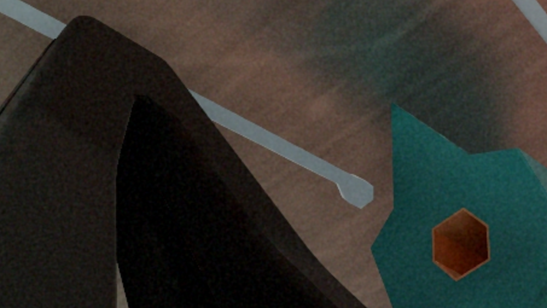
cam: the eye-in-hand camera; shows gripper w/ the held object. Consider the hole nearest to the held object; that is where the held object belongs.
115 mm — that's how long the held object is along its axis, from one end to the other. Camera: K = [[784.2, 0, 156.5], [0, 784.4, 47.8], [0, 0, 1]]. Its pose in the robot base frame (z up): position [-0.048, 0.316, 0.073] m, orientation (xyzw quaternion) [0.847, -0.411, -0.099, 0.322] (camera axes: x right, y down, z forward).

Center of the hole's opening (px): [459, 243]
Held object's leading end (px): [367, 196]
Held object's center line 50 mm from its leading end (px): [126, 73]
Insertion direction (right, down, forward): [0.76, 0.45, 0.46]
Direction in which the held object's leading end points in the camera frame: [0.75, 0.41, 0.52]
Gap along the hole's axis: 0.36 cm
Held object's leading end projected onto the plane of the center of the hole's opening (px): [381, 204]
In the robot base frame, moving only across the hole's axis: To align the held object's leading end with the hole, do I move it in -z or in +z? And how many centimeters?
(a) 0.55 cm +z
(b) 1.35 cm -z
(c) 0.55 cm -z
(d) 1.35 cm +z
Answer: d
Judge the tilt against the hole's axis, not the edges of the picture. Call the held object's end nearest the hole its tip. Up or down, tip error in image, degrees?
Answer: Up 2°
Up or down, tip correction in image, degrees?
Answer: Down 2°
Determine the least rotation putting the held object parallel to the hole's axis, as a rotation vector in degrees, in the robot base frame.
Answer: [-4, 0, 0]
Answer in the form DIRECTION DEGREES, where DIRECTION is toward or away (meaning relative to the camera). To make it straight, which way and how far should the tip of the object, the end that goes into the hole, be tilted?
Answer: toward 4
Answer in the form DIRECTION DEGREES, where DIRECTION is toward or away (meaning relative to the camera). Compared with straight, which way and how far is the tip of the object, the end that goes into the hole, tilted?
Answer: away 4
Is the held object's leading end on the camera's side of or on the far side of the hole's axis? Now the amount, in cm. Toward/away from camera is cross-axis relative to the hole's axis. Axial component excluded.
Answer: Far side, 1.62 cm
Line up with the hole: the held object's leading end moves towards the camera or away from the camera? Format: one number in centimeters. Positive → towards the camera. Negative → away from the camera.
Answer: 1.62
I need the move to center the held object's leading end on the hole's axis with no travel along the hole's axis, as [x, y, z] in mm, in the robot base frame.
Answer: [9.1, 0.0, 13.5]
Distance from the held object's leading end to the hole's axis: 1.63 cm
